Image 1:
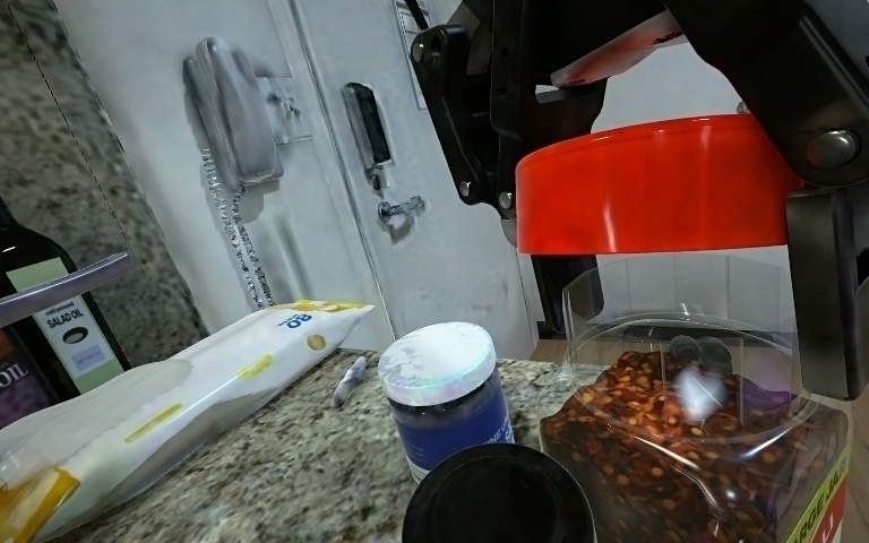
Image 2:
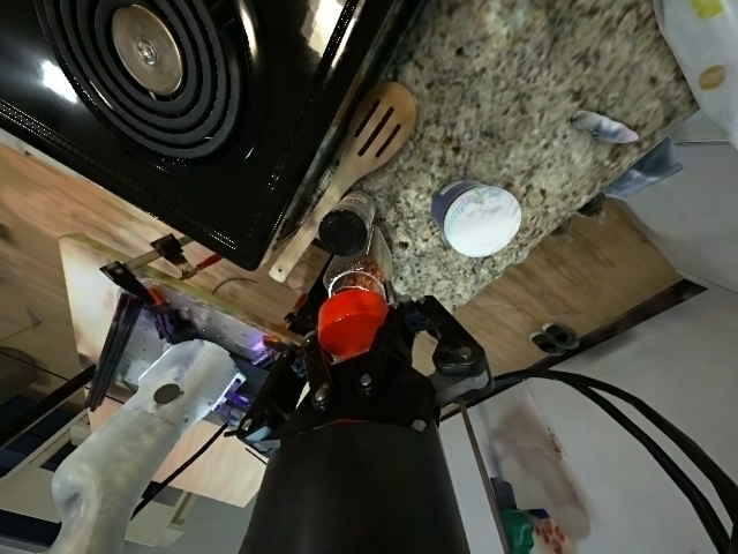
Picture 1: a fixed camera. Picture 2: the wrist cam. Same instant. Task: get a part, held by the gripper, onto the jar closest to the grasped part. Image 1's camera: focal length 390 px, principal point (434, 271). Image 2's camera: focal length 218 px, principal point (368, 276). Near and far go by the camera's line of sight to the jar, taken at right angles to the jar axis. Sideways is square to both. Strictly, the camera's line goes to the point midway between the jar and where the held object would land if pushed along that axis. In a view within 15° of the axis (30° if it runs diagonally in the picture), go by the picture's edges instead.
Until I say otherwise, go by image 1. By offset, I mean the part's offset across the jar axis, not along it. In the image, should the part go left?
No

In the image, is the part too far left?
Yes

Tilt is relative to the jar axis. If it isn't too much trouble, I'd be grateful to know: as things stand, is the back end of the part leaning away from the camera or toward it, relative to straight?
Away

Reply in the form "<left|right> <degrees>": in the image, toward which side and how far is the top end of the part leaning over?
right 2.8
